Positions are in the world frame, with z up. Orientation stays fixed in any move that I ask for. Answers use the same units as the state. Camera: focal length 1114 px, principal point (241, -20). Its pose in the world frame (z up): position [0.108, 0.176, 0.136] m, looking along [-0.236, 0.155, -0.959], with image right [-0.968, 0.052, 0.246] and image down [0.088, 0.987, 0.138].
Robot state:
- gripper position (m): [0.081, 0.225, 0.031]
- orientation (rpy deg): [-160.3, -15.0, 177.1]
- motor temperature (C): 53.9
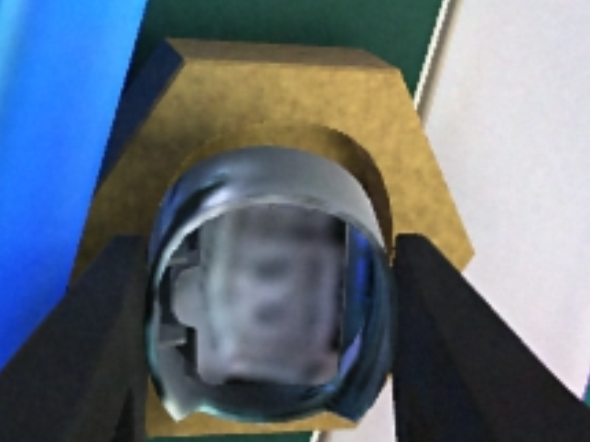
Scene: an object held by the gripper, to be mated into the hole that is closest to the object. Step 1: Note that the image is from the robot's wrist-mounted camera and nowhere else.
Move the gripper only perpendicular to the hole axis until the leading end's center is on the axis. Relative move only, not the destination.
[-0.004, 0.004, 0.000]

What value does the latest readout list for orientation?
[-160.3, -15.0, 177.1]
